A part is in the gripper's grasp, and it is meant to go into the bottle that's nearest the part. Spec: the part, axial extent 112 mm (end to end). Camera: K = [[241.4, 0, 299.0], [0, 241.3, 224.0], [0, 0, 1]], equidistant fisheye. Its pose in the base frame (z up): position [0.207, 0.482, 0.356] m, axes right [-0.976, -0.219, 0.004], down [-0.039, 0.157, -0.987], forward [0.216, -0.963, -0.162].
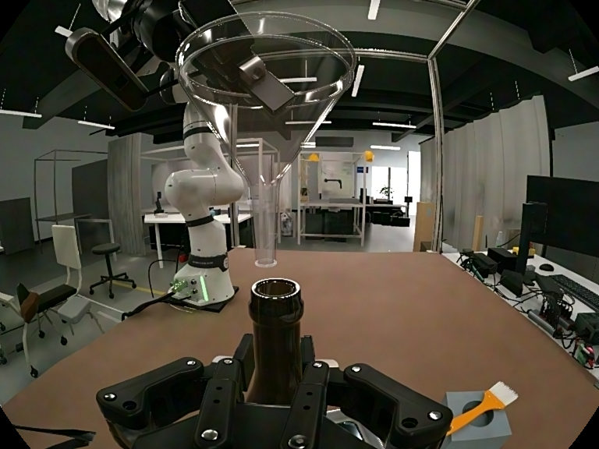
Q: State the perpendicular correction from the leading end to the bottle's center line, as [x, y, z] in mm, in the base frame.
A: [-4.6, -1.9, 0.0]
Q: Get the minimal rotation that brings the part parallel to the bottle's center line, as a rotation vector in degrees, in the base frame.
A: [0, 0, 0]
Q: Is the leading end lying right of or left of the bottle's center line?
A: left
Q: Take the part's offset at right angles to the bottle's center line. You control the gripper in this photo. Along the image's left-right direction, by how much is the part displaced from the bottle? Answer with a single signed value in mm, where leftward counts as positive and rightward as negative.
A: +5.0 mm
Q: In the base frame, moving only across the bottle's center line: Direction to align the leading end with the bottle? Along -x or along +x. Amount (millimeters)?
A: -x, 4.6 mm
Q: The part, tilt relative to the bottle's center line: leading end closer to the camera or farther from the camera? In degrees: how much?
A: farther, 0.4°
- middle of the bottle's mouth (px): [275, 287]
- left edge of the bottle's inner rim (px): [257, 287]
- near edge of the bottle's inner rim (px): [276, 295]
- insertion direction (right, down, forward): [0.00, 0.99, 0.16]
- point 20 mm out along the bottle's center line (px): [274, 254]
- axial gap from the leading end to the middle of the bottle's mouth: 14.3 mm
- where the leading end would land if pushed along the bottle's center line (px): [266, 287]
